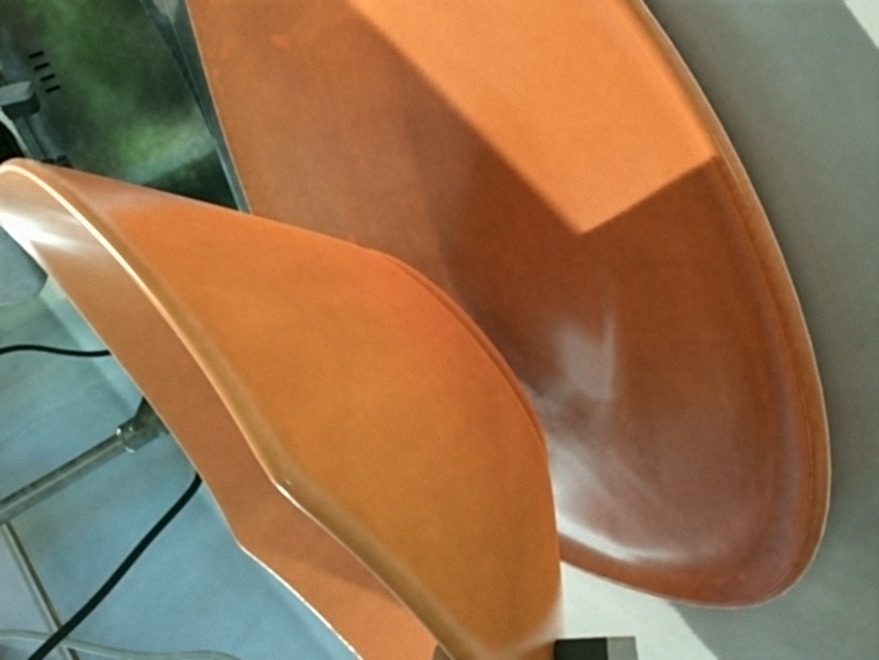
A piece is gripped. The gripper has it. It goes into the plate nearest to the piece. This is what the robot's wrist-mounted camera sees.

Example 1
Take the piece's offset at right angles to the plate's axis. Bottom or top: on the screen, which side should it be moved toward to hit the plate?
top
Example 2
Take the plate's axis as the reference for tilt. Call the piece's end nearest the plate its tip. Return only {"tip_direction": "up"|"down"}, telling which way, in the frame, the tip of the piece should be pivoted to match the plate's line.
{"tip_direction": "down"}
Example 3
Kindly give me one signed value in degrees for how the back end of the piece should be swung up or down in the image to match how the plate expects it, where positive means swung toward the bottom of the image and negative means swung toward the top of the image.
-5°
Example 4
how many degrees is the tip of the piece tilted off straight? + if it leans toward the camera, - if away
+2°
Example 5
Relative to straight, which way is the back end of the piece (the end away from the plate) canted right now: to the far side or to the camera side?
Far side
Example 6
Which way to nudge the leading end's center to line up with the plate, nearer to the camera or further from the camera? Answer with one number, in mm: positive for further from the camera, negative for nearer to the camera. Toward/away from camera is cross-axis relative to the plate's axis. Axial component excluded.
+6.7
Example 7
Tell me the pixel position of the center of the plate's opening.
(413,262)
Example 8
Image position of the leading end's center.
(436,373)
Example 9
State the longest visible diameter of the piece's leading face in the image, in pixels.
302
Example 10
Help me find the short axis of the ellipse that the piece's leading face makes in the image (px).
108
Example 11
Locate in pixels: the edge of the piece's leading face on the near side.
(497,347)
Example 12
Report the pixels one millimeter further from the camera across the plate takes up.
1.5
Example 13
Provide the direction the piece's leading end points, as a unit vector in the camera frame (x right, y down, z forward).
[0.71, -0.58, 0.39]
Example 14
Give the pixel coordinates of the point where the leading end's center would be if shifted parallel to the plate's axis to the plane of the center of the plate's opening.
(479,342)
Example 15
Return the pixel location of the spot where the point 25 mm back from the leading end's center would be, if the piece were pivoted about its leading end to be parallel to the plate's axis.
(366,424)
